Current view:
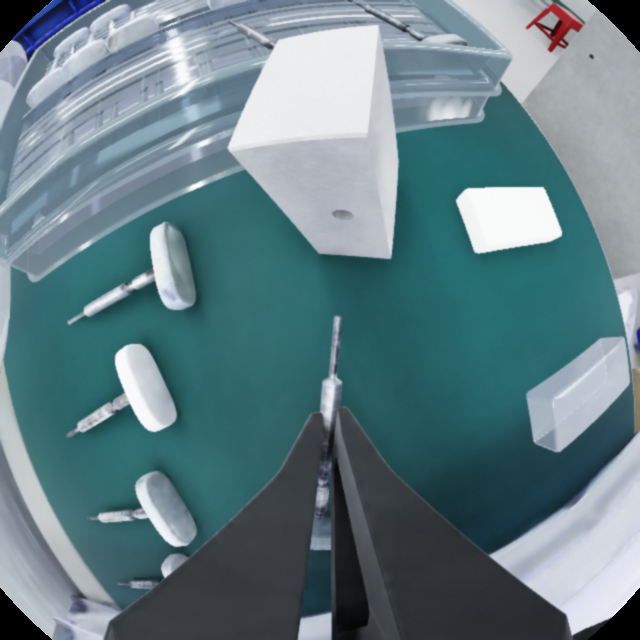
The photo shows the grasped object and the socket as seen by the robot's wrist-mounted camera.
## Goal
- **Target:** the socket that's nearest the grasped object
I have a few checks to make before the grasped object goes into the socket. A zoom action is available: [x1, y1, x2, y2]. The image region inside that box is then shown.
[210, 200, 490, 480]
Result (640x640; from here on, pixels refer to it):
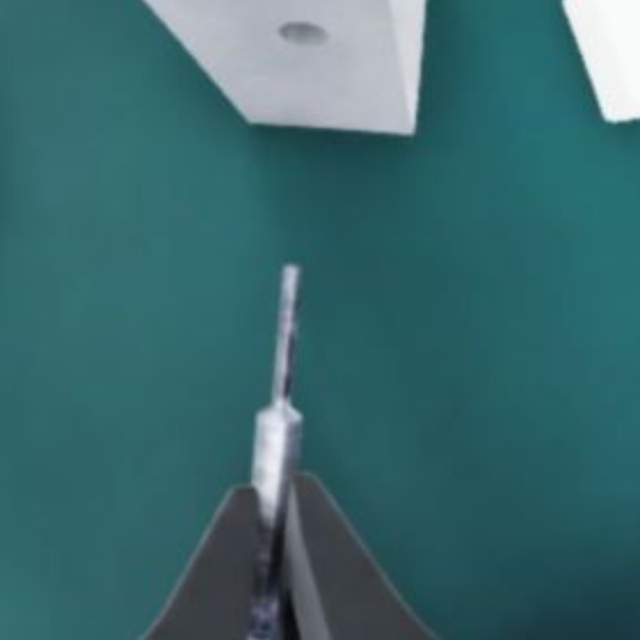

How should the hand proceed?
Tilt the grasped object's rear end 4 degrees left and 11 degrees closer to the camera, pivoting on its leading end. Shift the grasped object 0.0029 m left and 0.0037 m closer to the camera. Then guide it straight in.
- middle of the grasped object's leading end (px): [293, 264]
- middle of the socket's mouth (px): [303, 34]
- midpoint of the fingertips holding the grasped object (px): [269, 511]
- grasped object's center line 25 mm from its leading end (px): [275, 459]
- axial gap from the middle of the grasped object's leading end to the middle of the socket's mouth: 0.0286 m
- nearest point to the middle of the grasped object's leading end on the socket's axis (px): [269, 257]
